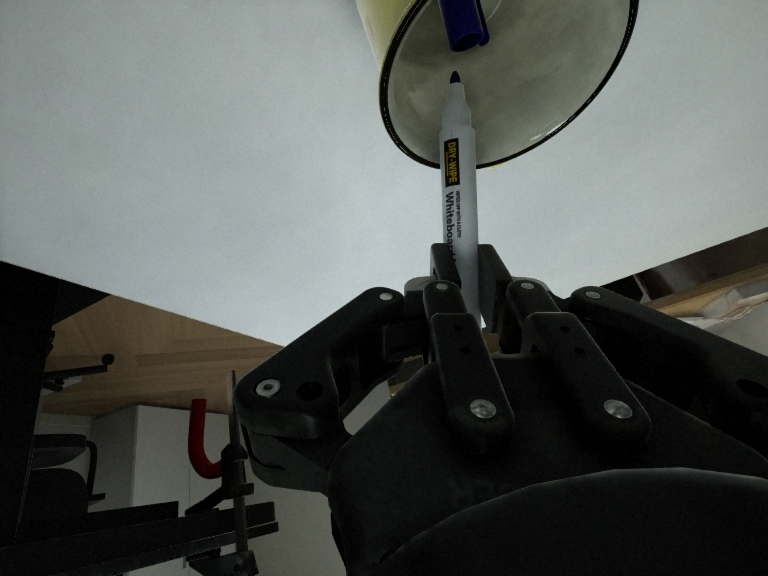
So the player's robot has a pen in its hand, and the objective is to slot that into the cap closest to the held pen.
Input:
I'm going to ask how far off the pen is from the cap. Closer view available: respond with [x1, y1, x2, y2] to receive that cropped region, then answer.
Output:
[390, 20, 510, 140]
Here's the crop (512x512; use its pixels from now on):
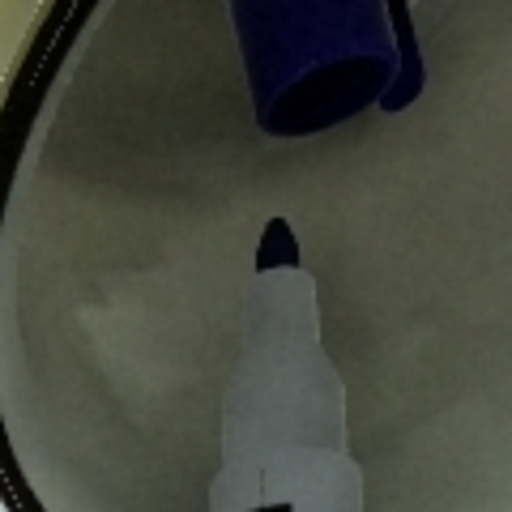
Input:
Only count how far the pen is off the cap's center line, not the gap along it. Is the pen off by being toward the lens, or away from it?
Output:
Toward the lens, 9 mm.
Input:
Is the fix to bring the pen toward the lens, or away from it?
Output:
Away from the lens, 9 mm.
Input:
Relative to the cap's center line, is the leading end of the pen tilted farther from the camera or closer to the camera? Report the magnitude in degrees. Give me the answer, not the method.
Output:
12.3° farther
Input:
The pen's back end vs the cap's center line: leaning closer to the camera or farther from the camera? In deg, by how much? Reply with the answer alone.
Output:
12.3° closer
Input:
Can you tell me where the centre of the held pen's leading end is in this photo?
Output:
[276, 218]
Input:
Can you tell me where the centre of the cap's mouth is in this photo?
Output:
[328, 95]
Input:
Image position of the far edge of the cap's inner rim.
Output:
[333, 122]
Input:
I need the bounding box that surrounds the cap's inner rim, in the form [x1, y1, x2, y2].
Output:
[267, 56, 390, 132]
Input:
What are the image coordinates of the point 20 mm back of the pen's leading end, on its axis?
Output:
[282, 403]
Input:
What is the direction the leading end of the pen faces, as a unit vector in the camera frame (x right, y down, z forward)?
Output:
[-0.02, -1.00, 0.09]
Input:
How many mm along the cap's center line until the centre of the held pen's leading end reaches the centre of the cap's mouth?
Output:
13 mm
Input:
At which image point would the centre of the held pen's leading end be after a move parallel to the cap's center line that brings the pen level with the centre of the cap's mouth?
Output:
[243, 90]
